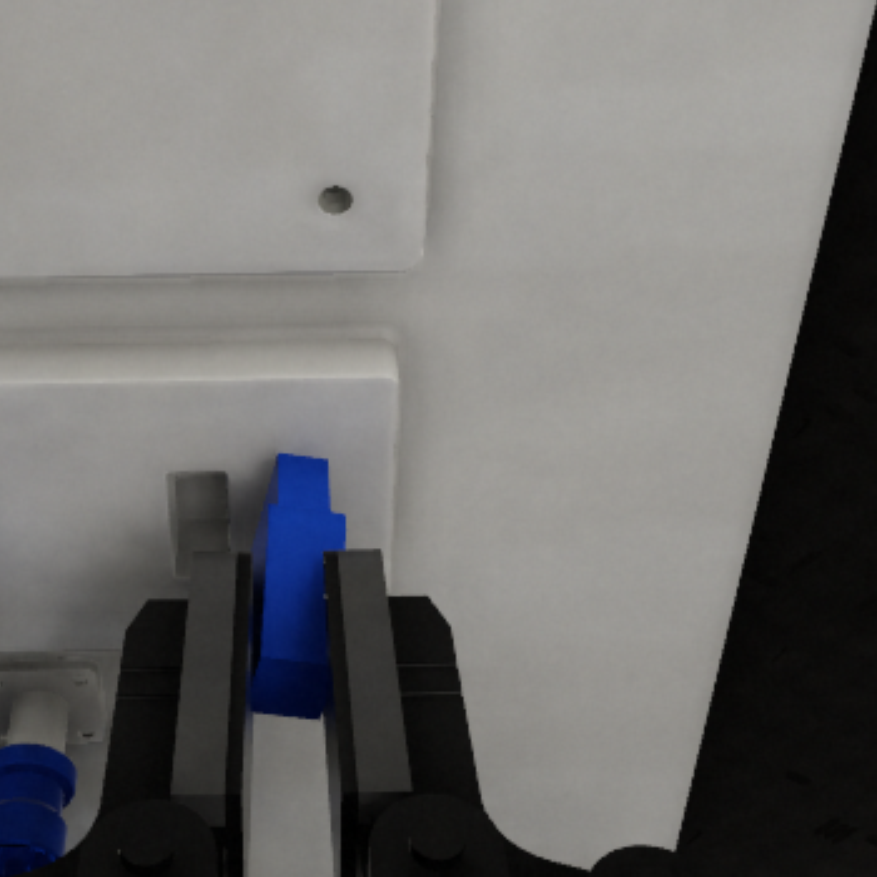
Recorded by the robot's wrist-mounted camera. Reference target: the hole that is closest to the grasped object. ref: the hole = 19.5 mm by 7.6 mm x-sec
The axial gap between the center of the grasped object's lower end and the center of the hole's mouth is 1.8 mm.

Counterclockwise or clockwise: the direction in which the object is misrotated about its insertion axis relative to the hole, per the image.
clockwise
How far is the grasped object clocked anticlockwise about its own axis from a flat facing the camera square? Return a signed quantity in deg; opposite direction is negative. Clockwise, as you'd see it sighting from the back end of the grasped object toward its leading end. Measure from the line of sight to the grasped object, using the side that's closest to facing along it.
-12
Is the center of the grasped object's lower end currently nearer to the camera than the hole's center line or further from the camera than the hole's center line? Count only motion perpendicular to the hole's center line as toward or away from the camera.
Nearer
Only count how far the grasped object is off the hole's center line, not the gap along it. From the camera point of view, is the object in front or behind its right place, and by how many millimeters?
In front, 5 mm
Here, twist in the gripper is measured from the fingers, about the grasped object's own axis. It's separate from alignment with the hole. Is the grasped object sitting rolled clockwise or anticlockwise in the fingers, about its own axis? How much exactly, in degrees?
Clockwise, 12 degrees
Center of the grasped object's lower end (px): [288, 508]
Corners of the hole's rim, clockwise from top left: [165, 473], [226, 472], [231, 577], [173, 578]
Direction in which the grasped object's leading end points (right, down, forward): [-0.02, -0.55, 0.83]
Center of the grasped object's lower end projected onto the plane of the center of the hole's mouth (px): [288, 497]
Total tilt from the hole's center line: 1 degree
